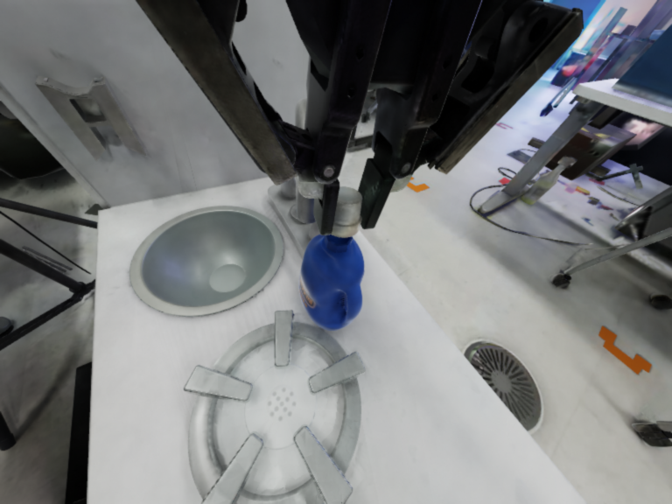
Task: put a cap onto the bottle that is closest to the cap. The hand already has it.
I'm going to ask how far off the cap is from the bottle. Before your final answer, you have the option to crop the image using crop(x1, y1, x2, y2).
crop(290, 170, 390, 270)
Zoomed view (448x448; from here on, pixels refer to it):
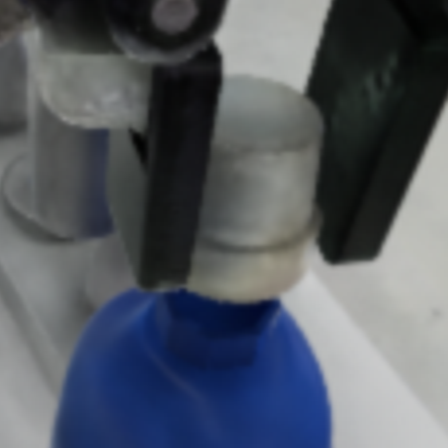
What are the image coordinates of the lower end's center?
[229, 247]
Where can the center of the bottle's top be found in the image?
[220, 292]
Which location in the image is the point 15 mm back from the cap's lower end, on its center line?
[245, 165]
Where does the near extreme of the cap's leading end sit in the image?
[217, 302]
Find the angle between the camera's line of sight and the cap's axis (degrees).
50
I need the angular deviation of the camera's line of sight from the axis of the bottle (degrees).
43
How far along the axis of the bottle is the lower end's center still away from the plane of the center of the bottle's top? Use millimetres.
10.8 mm
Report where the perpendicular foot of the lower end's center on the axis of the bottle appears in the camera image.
[230, 244]
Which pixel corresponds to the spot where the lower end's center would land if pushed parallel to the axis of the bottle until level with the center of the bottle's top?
[219, 295]
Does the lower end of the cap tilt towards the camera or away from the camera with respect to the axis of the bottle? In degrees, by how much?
4 deg towards
